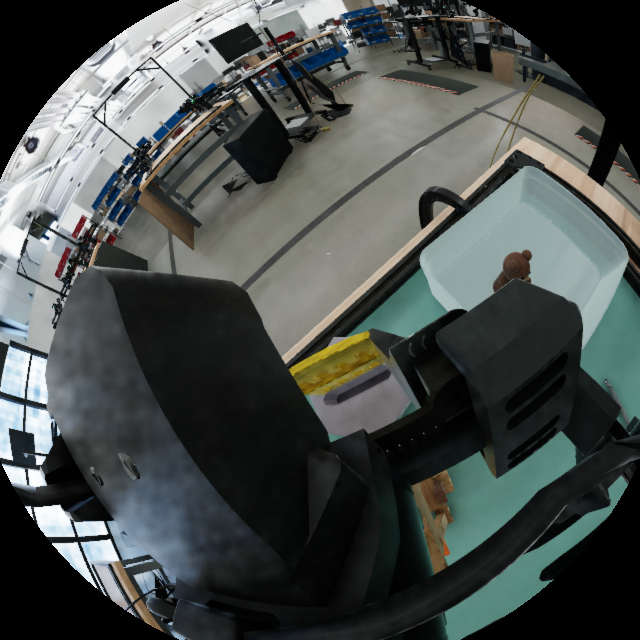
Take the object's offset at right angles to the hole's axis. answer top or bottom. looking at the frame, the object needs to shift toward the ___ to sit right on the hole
bottom
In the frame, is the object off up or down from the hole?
up
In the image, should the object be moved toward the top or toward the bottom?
Bottom
